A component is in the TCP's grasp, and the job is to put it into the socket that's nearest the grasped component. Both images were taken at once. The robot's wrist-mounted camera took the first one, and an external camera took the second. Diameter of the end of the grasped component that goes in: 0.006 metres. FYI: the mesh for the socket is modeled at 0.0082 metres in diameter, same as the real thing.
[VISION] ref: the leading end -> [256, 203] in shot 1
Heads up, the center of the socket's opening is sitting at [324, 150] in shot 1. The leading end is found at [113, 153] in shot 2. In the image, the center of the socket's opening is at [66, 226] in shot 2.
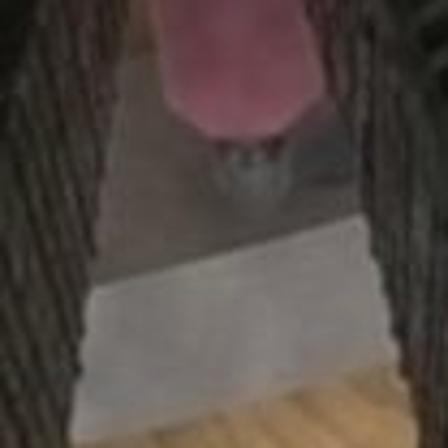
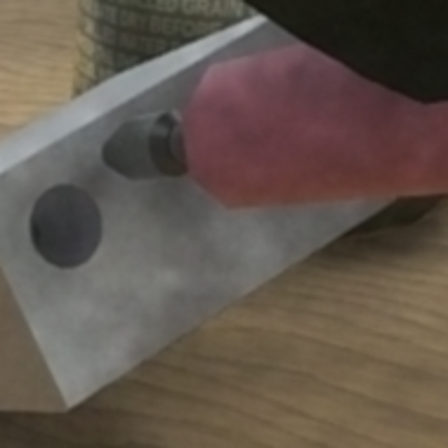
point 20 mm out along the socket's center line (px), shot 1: [322, 25]
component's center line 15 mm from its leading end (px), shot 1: [246, 102]
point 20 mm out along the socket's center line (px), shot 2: [195, 196]
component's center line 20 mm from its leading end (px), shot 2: [257, 130]
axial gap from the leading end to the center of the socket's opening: 1.1 mm
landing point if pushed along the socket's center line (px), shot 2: [107, 155]
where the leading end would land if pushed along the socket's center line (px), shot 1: [257, 209]

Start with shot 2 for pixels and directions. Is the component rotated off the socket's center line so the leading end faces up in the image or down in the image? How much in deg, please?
up, 5°

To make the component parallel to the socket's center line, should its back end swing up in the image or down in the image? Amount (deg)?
up, 5°

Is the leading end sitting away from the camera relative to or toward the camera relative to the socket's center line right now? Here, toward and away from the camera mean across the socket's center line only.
away

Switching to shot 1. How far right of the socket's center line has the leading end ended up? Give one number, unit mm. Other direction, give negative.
-6.1

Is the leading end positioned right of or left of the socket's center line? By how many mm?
left, 6.1 mm

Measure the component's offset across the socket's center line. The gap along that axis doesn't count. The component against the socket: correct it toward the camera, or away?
away

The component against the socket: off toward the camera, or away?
toward the camera
